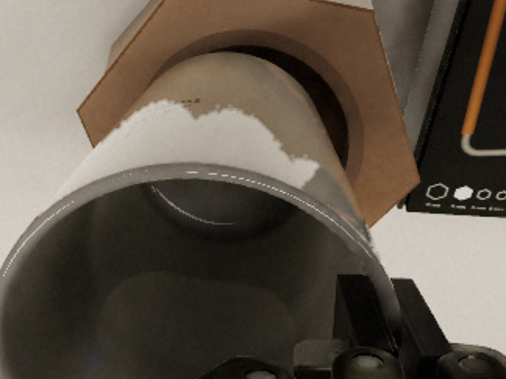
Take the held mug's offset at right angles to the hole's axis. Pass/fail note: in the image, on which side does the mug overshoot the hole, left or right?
Left
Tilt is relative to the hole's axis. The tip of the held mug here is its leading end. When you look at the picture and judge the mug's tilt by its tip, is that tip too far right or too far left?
The tip is too far left.
